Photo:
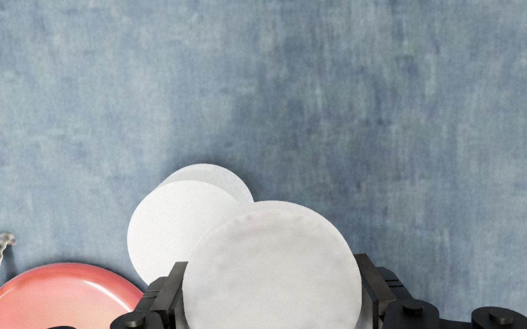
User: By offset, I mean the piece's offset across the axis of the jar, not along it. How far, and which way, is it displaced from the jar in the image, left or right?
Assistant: 29.9 mm right

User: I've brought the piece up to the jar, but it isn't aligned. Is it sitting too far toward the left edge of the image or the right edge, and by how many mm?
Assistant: The right edge, 29.9 mm
